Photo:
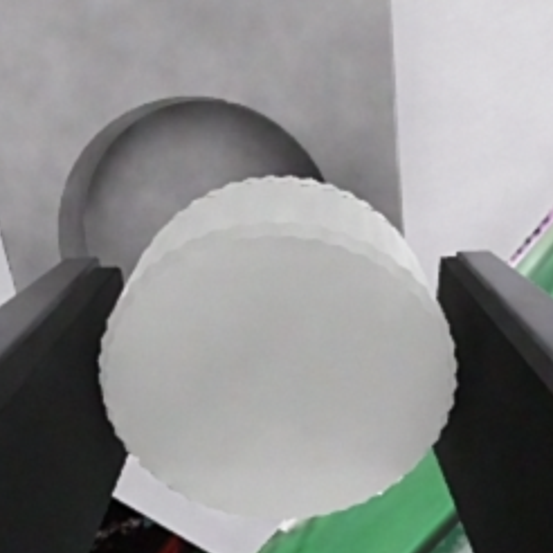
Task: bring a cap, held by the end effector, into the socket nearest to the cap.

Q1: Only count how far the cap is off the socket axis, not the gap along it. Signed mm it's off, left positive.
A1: -12.7 mm
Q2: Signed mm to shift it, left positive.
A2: 12.7 mm
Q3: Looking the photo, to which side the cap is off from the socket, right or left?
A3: Right
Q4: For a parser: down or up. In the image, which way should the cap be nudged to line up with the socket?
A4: up
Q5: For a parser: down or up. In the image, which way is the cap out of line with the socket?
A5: down
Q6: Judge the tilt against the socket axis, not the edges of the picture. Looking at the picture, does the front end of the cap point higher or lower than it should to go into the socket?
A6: higher
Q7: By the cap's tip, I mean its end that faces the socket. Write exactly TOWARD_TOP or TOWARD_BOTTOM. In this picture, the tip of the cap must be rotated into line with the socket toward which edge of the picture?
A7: TOWARD_BOTTOM
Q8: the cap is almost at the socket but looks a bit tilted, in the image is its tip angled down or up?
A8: its tip is angled up.
